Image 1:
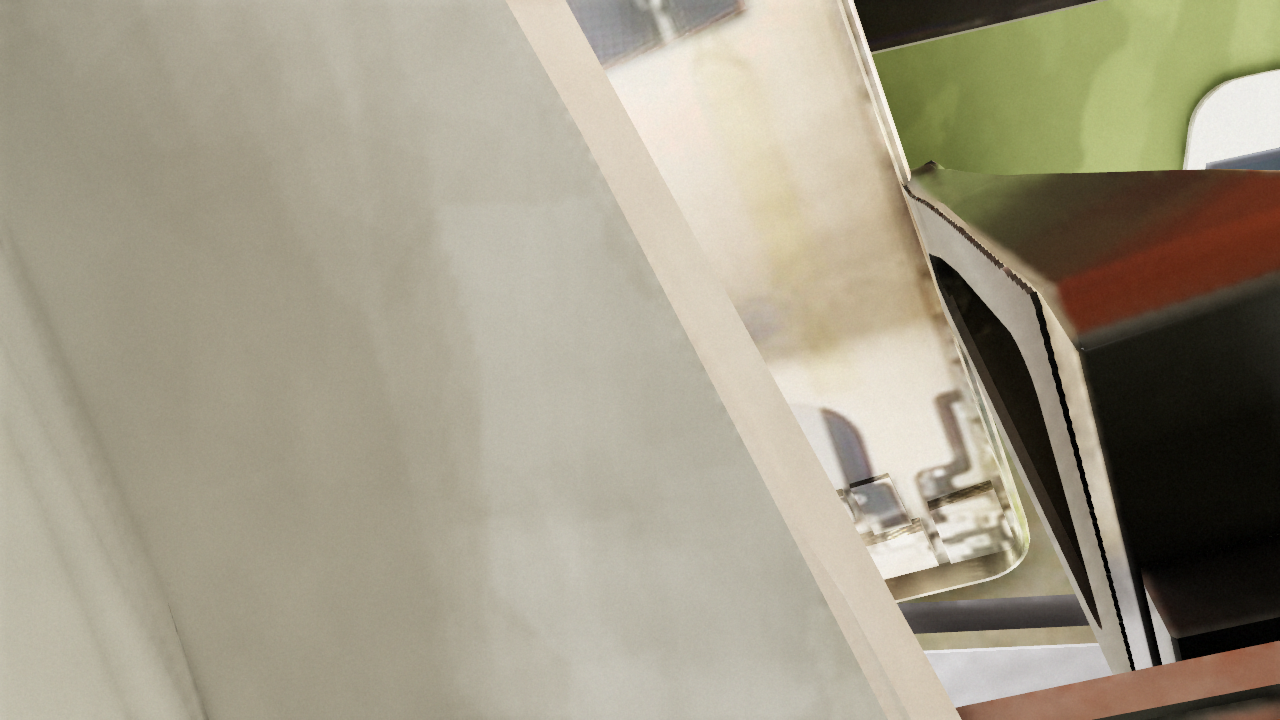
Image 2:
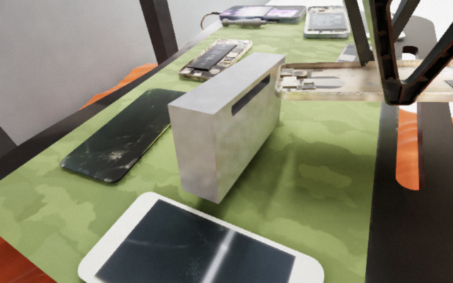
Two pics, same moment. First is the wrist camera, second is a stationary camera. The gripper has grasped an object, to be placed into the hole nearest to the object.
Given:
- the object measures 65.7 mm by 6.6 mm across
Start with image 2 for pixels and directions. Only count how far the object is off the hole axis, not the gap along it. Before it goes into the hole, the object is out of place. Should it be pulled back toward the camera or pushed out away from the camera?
Pulled back
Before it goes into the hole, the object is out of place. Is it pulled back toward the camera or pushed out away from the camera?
Pushed out
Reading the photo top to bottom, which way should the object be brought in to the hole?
Toward the bottom
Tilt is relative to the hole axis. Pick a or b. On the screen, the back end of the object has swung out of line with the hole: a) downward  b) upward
b
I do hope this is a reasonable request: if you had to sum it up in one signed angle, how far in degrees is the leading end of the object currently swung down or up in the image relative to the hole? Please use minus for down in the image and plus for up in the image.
-9°
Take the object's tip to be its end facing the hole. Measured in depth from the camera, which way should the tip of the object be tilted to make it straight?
Away from the camera
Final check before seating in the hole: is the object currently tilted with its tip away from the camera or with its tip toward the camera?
It is tilted with its tip 13° toward the camera.
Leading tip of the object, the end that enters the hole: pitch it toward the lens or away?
Away
